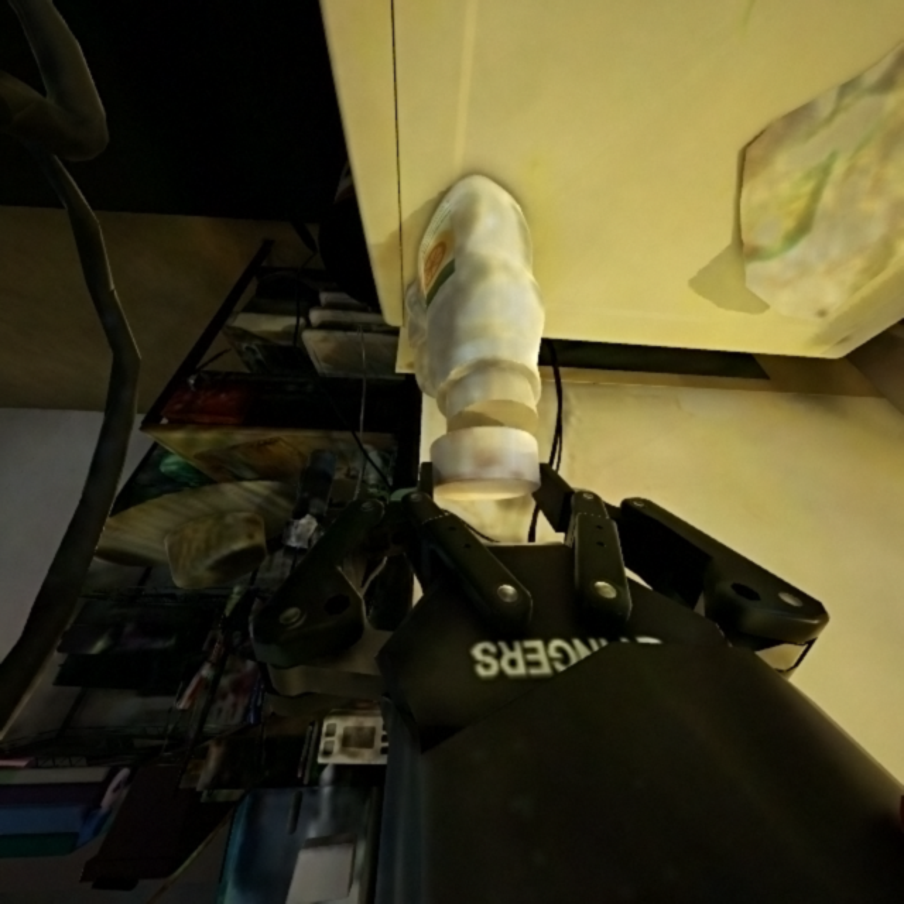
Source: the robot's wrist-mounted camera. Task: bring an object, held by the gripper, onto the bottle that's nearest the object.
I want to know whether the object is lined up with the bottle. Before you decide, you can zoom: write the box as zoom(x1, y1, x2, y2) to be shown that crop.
zoom(350, 300, 570, 520)
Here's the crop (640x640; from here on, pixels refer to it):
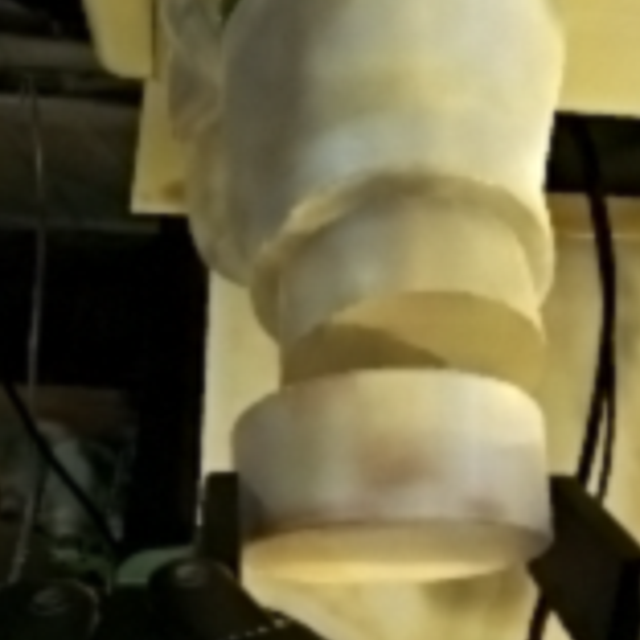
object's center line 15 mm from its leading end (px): (387, 499)
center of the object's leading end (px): (383, 428)
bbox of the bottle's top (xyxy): [280, 291, 546, 446]
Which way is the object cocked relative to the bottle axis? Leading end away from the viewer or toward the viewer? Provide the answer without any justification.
toward
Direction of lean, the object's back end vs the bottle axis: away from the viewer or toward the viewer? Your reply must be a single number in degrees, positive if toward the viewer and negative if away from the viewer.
-12
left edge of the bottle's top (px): (280, 395)
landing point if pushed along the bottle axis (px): (379, 382)
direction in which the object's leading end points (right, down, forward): [-0.02, -0.94, 0.33]
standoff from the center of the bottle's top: 11.4 mm
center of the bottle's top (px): (412, 379)
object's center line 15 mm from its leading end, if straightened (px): (390, 493)
